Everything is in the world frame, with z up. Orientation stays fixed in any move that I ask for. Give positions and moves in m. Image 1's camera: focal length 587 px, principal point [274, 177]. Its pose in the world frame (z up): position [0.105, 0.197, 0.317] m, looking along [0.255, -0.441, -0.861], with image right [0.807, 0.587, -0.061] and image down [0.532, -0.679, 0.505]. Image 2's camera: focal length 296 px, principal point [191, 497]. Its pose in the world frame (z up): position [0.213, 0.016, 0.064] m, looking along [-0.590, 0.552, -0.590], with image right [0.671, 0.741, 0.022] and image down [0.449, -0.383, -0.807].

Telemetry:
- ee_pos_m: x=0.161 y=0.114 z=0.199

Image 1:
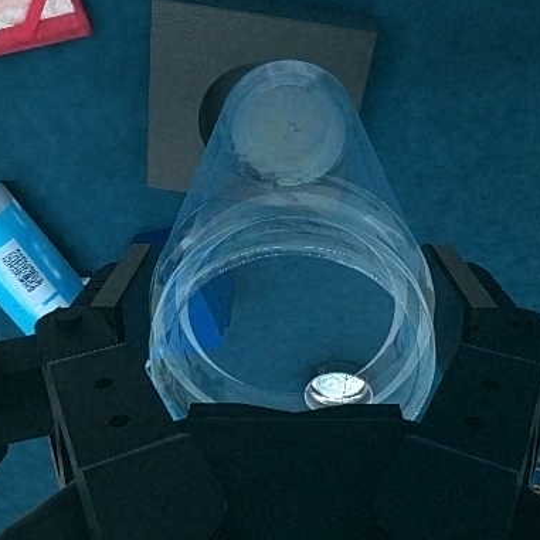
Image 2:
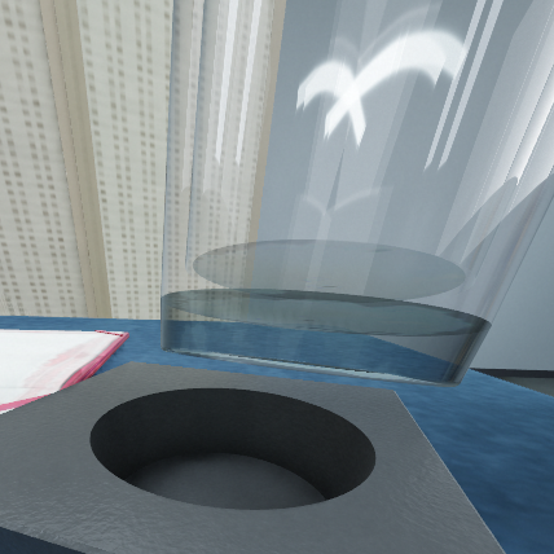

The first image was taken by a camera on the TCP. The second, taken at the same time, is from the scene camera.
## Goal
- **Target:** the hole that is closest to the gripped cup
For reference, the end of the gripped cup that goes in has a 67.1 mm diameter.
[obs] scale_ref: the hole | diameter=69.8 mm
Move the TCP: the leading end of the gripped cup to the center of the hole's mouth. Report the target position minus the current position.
x=-0.007 y=-0.015 z=-0.014

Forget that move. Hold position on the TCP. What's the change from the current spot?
x=0.000 y=0.000 z=0.000
